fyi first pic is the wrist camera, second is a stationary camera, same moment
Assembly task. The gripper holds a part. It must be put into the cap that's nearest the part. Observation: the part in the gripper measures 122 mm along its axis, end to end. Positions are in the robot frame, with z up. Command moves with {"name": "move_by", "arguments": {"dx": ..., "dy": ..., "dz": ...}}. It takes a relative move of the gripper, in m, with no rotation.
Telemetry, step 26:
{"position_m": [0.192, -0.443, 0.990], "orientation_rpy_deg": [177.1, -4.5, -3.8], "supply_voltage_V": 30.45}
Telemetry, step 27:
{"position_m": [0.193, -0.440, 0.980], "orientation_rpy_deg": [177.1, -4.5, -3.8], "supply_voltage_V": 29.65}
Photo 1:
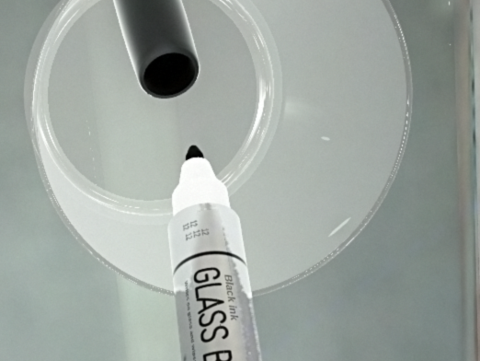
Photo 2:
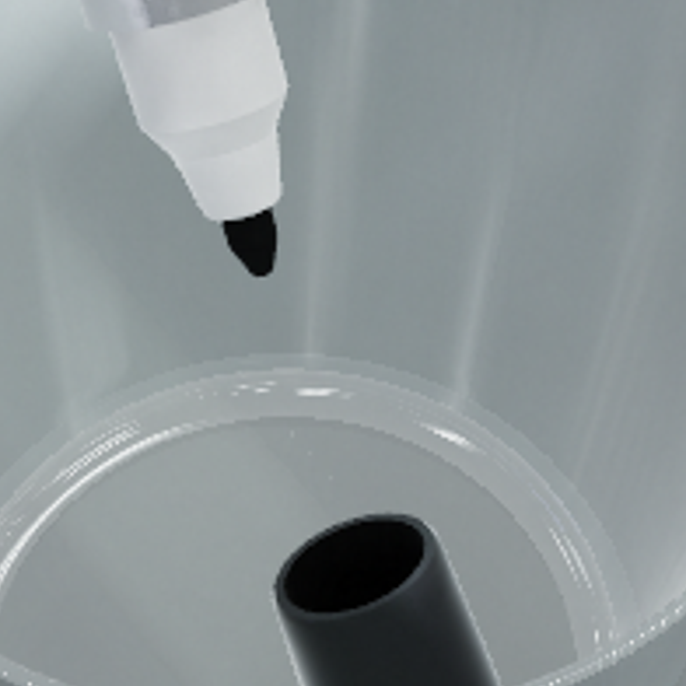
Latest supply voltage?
29.65 V
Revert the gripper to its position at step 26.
{"name": "move_by", "arguments": {"dx": -0.001, "dy": -0.003, "dz": 0.010}}
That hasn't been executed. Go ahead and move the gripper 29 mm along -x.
{"name": "move_by", "arguments": {"dx": -0.029, "dy": 0.000, "dz": 0.000}}
